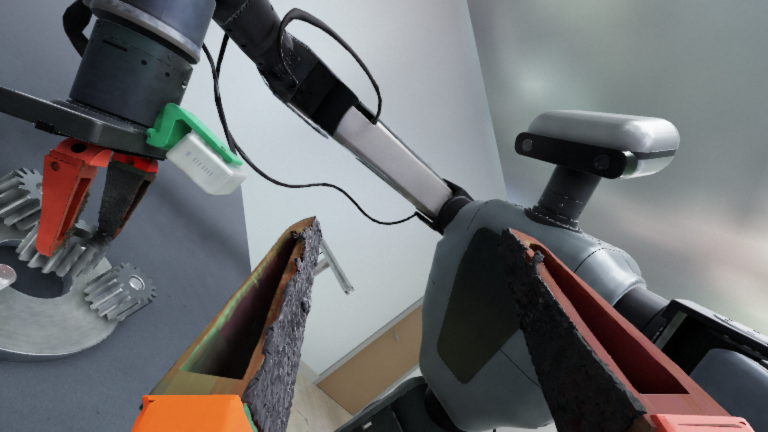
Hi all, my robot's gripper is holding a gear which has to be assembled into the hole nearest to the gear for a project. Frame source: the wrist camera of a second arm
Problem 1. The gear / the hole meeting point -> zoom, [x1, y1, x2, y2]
[0, 170, 150, 320]
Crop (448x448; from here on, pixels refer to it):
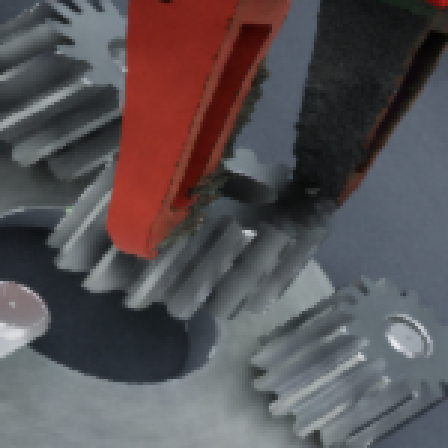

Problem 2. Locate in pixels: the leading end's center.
(171, 267)

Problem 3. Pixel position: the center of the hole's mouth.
(107, 294)

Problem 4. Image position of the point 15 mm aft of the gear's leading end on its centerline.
(210, 218)

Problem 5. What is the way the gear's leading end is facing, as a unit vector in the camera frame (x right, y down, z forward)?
[-0.60, 0.80, -0.04]

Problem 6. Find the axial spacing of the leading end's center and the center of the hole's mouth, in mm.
13.2

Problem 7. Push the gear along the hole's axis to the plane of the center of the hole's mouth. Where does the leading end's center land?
(117, 299)

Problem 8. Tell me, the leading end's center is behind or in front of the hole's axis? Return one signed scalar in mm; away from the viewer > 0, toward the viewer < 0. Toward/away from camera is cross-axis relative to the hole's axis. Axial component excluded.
+0.8

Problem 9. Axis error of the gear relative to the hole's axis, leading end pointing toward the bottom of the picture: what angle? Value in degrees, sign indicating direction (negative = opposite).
+20

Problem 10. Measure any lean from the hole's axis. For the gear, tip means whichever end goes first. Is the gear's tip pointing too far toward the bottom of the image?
Yes

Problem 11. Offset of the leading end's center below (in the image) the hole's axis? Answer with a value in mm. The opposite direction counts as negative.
+2.1

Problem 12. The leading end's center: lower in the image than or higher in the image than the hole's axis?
lower
